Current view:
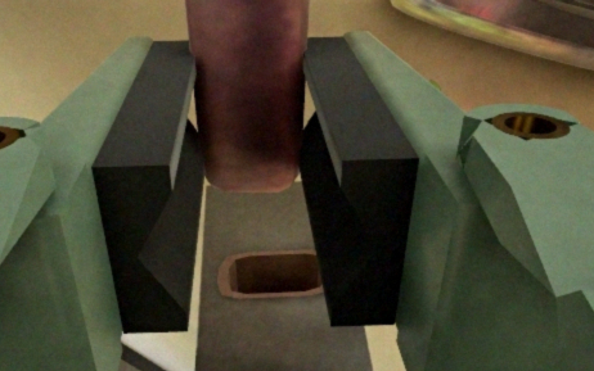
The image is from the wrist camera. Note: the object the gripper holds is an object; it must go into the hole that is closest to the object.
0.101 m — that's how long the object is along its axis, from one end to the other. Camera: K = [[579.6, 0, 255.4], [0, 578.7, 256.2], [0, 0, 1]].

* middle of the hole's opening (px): [276, 273]
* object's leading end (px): [254, 185]
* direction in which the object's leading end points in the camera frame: [0.02, 0.72, 0.70]
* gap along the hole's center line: 24 mm
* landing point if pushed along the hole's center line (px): [259, 273]
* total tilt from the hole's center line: 0.8°
